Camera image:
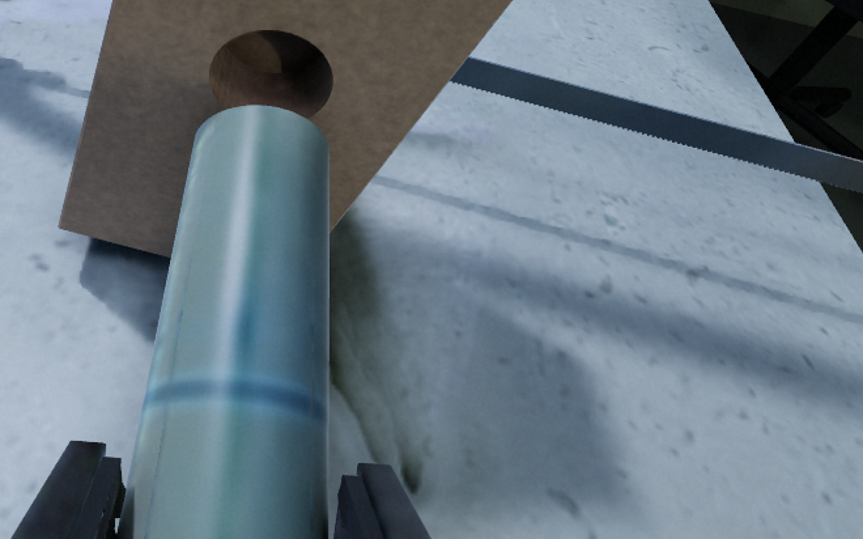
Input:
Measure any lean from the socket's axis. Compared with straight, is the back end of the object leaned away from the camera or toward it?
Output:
Away from the camera
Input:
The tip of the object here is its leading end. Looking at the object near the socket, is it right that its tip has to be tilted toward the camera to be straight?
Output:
No
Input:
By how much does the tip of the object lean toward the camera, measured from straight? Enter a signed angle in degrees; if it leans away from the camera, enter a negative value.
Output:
5.2°
